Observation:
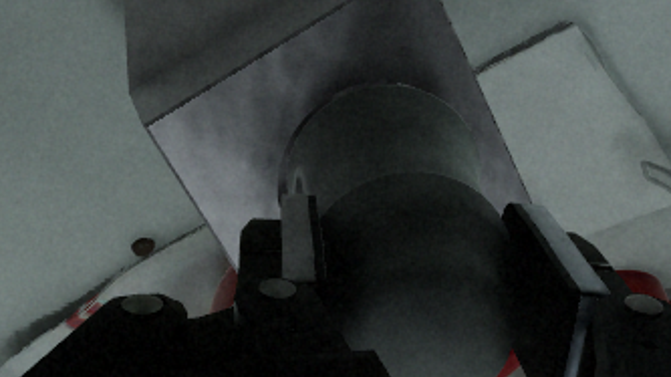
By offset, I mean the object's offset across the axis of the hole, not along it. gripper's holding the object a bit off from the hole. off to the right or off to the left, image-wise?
to the left

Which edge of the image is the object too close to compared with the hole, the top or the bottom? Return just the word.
top

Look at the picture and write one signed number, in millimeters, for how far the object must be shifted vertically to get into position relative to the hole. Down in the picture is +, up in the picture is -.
+4.0 mm

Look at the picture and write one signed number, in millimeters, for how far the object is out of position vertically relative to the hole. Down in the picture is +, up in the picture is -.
-4.0 mm

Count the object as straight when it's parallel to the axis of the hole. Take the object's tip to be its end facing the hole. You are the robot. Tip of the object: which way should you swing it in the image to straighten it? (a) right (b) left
b

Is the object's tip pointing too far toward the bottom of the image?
No
